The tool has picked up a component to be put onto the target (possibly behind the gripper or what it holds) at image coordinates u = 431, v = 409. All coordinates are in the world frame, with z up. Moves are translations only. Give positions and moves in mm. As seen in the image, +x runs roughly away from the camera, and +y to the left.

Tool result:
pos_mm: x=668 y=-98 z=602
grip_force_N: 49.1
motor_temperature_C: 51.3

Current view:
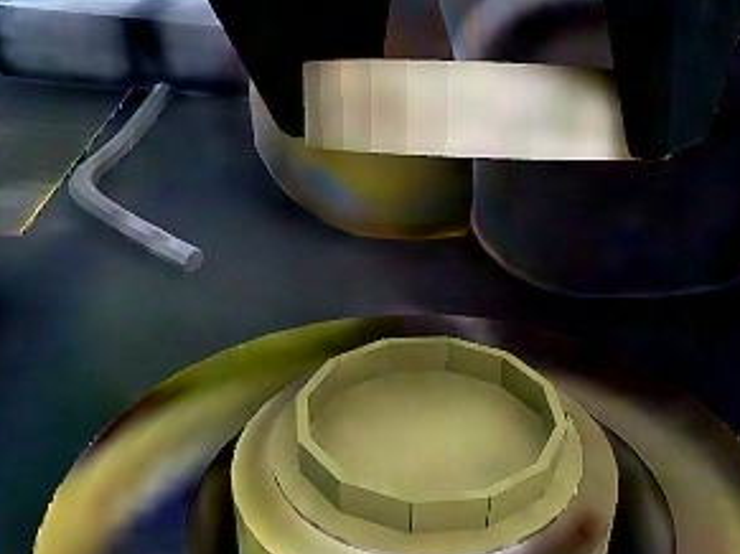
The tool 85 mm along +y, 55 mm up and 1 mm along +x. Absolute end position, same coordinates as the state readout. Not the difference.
x=669 y=-13 z=657
